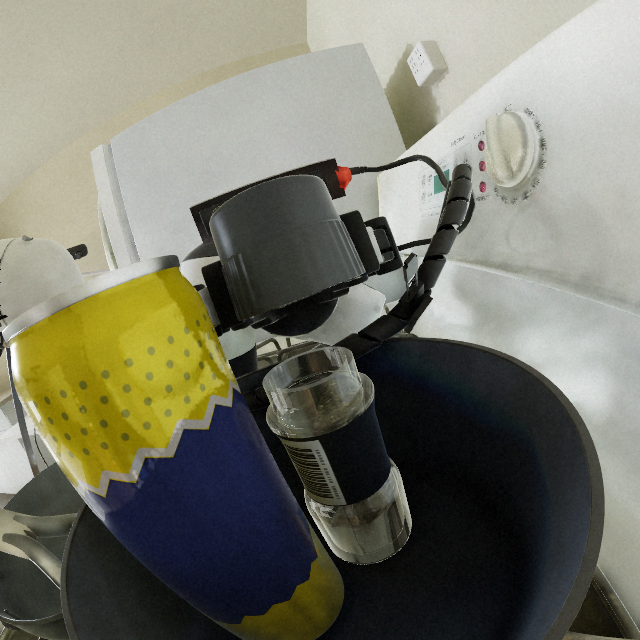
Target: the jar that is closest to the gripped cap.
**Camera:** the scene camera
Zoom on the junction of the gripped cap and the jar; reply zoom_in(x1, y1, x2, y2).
zoom_in(180, 130, 540, 490)
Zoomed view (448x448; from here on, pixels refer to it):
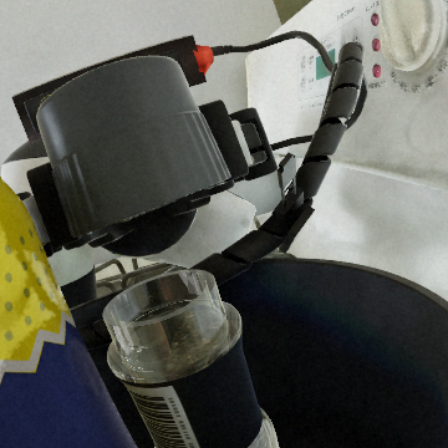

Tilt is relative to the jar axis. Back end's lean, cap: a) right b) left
b

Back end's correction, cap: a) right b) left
a

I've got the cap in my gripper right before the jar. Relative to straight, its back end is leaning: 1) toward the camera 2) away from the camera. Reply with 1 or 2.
2

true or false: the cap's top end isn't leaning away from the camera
false

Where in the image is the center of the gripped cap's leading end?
(151, 206)

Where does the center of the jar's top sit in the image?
(157, 295)

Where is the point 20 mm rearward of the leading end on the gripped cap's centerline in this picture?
(124, 136)

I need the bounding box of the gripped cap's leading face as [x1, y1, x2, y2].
[72, 177, 231, 238]

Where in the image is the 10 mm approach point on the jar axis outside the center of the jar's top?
(146, 262)

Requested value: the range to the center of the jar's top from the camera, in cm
10.9 cm

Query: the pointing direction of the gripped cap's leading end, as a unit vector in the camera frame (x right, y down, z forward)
[0.36, 0.93, 0.11]

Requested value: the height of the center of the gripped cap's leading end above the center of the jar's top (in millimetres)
24

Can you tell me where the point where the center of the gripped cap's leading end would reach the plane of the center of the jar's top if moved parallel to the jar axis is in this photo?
(178, 288)

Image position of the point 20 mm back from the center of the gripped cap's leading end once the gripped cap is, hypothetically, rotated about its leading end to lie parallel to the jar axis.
(127, 133)
